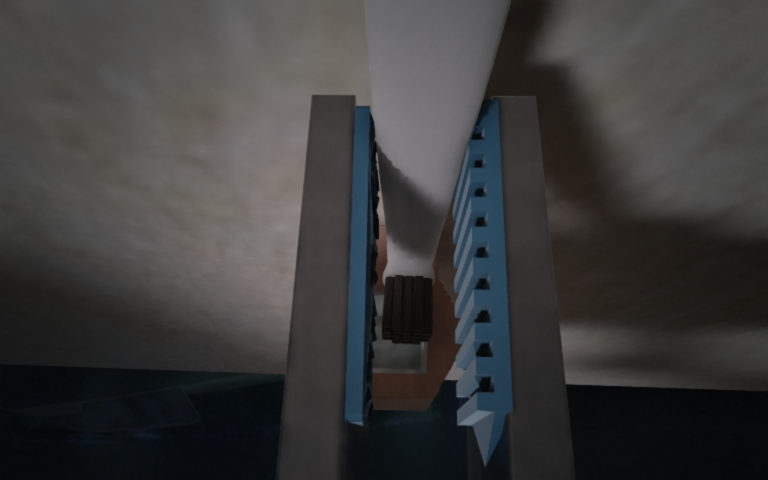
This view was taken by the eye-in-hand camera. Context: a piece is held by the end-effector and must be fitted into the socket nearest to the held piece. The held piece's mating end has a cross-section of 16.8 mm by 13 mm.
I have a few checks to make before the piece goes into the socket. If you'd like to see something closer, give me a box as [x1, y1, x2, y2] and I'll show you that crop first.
[290, 200, 500, 410]
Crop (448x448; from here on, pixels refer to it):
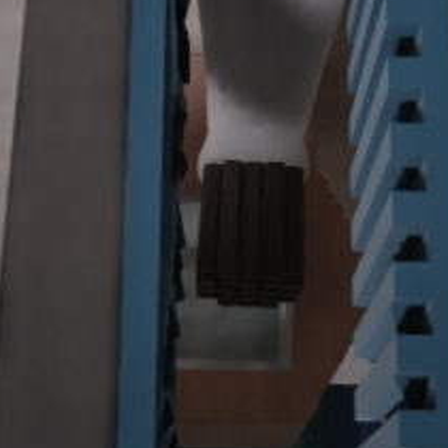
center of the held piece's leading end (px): (248, 243)
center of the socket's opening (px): (224, 279)
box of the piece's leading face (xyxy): [219, 178, 282, 310]
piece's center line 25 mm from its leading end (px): (254, 192)
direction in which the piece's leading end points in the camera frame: [0.01, 0.32, 0.95]

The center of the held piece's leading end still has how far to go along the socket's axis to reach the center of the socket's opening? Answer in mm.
Can't tell exactly from nearly end-on: roughly 2 to 22 mm. A look from the side would help.
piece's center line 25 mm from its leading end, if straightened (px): (252, 194)
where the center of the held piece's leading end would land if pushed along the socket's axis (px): (247, 262)

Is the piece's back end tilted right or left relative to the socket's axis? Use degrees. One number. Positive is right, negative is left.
0

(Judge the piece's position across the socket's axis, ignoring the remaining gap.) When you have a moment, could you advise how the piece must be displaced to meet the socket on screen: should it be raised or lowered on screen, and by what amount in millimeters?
Lowered, 2.3 mm

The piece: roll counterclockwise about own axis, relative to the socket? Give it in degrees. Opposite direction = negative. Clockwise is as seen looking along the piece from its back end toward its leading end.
-1
